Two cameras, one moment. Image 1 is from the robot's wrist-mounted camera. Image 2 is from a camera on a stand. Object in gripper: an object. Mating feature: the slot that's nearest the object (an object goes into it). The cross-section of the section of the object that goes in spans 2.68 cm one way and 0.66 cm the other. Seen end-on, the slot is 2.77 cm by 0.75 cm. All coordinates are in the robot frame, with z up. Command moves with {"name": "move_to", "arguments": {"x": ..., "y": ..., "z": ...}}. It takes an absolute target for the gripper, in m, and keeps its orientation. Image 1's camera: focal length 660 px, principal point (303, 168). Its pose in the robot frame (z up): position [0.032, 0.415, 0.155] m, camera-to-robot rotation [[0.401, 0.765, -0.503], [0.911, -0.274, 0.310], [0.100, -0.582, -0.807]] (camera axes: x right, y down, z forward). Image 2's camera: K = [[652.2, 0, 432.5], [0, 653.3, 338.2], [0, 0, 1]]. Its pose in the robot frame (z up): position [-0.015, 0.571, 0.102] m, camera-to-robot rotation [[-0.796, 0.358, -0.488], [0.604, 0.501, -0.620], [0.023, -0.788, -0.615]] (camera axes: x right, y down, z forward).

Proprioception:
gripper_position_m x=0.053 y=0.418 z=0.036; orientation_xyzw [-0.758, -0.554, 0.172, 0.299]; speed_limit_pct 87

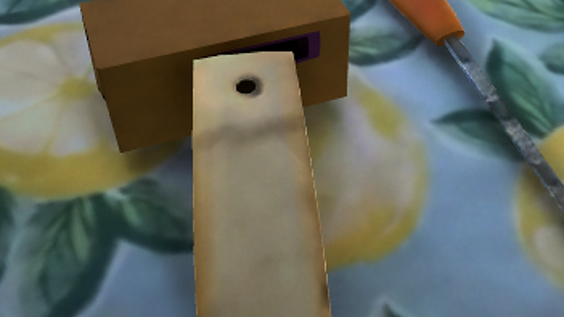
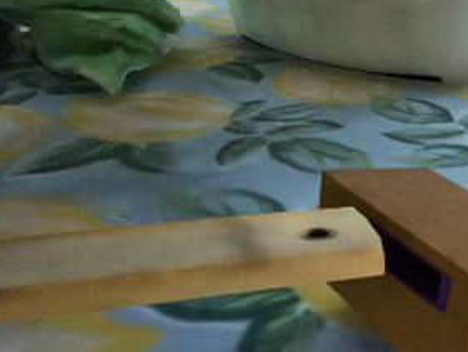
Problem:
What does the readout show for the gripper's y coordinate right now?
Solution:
0.418
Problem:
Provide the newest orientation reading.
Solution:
[-0.758, -0.554, 0.172, 0.299]
